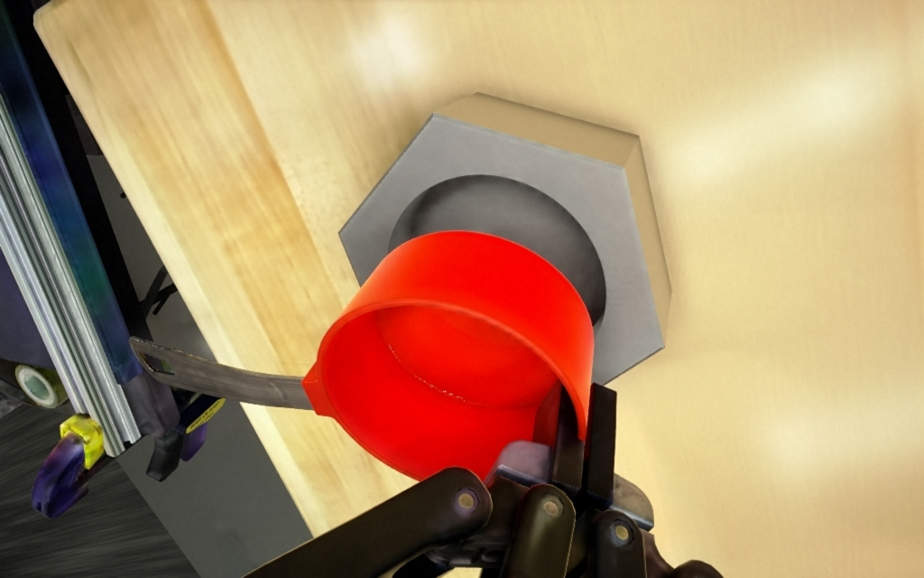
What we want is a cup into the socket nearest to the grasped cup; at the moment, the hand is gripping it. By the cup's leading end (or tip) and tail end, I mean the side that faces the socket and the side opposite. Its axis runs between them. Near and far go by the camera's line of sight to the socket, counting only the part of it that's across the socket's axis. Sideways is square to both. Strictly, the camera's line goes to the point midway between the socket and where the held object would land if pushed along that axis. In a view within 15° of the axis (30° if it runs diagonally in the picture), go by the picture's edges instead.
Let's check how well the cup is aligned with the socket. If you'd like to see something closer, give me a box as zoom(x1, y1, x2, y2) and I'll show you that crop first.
zoom(270, 120, 660, 510)
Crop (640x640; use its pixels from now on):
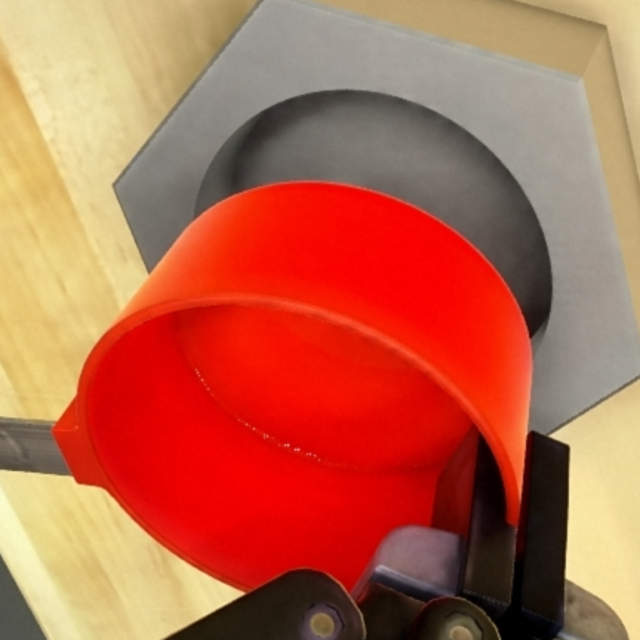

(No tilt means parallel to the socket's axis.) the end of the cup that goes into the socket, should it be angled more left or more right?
right

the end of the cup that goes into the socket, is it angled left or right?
left

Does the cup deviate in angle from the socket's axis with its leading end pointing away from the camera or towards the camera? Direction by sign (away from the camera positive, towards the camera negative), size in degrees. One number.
-7

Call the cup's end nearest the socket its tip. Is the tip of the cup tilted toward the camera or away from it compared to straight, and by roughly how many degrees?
Toward the camera, 7°

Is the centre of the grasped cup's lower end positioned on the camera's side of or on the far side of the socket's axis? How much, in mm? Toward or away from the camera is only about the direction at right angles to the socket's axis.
far side, 6.8 mm

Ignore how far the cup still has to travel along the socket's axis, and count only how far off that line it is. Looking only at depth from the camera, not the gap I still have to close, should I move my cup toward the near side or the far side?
Toward the near side.

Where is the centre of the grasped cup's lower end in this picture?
(341, 336)

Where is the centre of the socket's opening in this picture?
(360, 274)

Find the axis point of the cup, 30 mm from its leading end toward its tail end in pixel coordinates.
(294, 455)

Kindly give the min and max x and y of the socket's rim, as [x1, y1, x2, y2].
[193, 89, 552, 430]

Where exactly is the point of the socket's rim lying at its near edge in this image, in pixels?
(462, 127)

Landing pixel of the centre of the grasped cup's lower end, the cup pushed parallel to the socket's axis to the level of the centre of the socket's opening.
(360, 309)
